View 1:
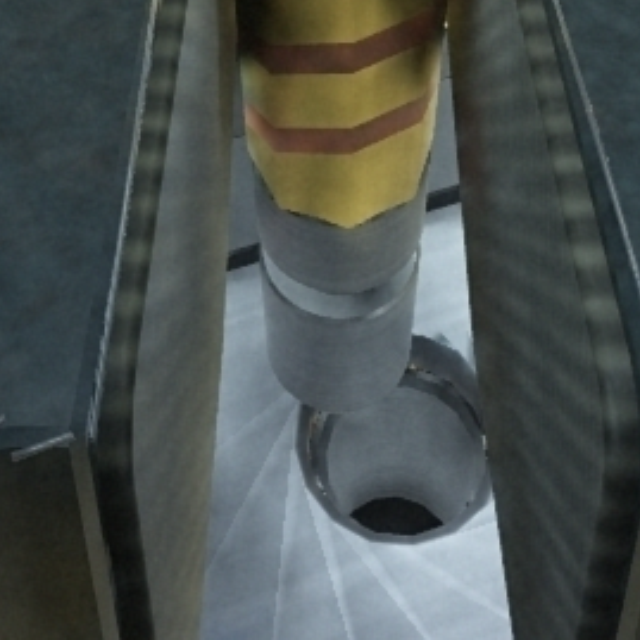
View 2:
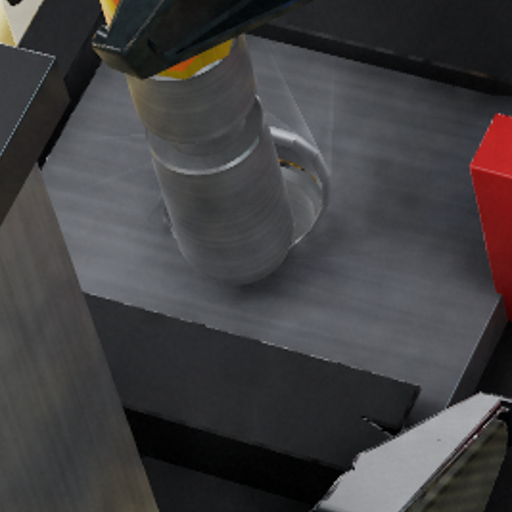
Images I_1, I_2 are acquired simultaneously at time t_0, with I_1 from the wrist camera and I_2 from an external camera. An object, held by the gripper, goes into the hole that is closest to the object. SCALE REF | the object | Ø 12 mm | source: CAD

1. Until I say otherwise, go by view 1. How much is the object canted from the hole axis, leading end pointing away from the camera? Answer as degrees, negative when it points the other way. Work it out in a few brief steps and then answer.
If it were straight, the object would be seen about 23° from end-on
It's seen about 22° from end-on
Its upper end leans 23 - 22 = 1° towards the camera, so its leading end points away from the camera
Answer: 1
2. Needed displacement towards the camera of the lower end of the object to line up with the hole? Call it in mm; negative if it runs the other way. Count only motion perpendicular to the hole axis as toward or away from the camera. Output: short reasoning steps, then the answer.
View 1: leading end at (338, 354), hole at (398, 434)
View 2: leading end at (240, 245), hole at (247, 193)
Let g be the gap along the axis, d the offset away from view 1's camera, and s the offset to the right in view 1
s ≈ -5.2 mm
In view 1 it looks 5.7 mm out along the axis: 0.34 g + 0.94 d + 0.06 s = 5.7
In view 2 it looks -4.9 mm out along the axis: 0.61 g - 0.43 d + 0.66 s = -4.9
Solving: g = 1.7 mm, d = 5.8 mm
Answer: 5.8
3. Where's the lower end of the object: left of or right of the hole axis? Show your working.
Leading end at (338, 354), hole at (398, 434)
Gap along the axis ≈ 1.7 mm
Pushed straight in, it lands at (338, 363)
Its miss has a component of 62.1 px left
Scale that way ≈ 11.89 px/mm
Offset = 62.1 / 11.89 = 5.2 mm
Answer: Left
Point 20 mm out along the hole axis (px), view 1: (405, 333)
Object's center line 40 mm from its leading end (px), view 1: (340, 100)
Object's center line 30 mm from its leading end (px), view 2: (186, 61)
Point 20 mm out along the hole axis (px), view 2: (213, 74)
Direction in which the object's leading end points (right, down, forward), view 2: [0.18, 0.57, 0.80]
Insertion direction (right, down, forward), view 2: [0.18, 0.56, 0.81]
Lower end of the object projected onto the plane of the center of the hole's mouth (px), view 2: (243, 255)
